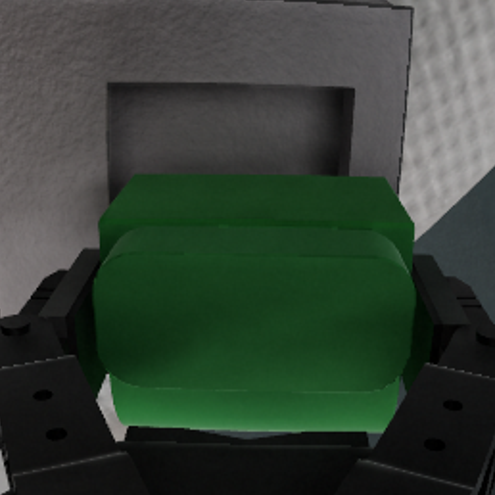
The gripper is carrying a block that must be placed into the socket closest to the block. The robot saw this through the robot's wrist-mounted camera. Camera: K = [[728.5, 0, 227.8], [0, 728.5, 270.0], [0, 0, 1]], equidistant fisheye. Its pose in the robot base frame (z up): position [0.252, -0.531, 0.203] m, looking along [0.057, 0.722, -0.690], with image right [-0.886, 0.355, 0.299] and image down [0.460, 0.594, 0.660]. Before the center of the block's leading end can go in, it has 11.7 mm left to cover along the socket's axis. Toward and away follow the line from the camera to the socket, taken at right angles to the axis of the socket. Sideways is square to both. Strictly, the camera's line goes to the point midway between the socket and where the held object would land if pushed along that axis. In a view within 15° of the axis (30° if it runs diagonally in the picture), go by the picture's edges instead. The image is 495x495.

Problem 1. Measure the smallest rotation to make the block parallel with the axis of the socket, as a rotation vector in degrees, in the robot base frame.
[-5, -8, -4]
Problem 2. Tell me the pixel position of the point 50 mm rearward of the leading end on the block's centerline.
(252, 387)
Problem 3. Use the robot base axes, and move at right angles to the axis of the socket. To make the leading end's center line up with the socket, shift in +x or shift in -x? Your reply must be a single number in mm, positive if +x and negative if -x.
-3.8
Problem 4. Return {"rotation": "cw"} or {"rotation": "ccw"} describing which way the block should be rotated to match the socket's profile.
{"rotation": "cw"}
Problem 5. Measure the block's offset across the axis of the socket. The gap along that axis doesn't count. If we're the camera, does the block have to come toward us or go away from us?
toward us
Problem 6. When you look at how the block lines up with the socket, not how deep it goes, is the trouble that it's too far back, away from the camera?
Yes
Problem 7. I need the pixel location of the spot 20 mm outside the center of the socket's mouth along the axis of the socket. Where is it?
(240, 222)
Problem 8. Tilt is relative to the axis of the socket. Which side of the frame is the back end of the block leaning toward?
Left
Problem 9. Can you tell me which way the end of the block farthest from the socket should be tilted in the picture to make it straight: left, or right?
Right
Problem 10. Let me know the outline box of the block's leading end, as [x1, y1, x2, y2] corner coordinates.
[133, 173, 386, 390]
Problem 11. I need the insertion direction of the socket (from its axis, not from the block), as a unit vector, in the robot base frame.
[0.00, 0.42, -0.91]
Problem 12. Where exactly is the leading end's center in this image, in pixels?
(258, 288)
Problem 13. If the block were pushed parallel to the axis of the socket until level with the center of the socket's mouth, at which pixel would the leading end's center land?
(251, 271)
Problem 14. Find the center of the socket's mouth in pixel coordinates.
(229, 199)
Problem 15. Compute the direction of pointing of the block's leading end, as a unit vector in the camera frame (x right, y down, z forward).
[0.06, -0.35, 0.93]
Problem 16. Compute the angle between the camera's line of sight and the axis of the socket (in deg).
17°
